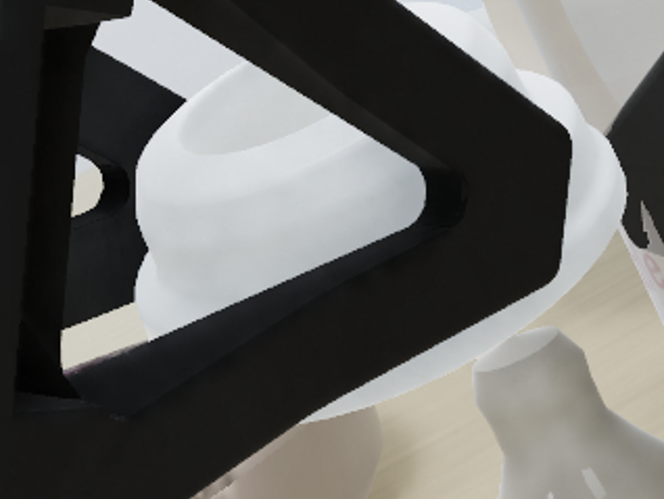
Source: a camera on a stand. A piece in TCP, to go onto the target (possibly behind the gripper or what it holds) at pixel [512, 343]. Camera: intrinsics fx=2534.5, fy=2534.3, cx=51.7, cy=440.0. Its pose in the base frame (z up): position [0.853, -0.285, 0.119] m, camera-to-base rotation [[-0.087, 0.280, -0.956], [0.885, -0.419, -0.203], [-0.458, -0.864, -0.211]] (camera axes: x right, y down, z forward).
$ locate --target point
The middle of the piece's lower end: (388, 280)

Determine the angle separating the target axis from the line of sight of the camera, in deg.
75 degrees

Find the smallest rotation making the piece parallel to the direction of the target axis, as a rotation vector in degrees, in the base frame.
[1, -12, 0]

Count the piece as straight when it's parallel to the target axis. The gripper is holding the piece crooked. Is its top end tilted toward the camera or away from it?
toward

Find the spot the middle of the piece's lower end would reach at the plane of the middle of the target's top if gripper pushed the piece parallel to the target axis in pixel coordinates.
(435, 376)

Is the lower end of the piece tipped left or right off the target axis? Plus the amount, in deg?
0 degrees

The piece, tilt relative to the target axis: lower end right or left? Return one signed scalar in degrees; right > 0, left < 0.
0

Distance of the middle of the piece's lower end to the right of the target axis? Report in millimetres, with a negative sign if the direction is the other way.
-9

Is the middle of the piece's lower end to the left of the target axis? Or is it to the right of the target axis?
Left

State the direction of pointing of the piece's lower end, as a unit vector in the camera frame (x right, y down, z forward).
[0.45, 0.79, 0.41]

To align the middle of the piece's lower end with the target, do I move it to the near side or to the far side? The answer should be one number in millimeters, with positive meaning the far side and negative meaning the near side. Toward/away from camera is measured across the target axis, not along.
-1

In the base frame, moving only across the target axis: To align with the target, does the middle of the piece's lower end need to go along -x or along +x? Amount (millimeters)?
+x, 1 mm

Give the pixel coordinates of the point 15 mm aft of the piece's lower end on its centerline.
(328, 157)
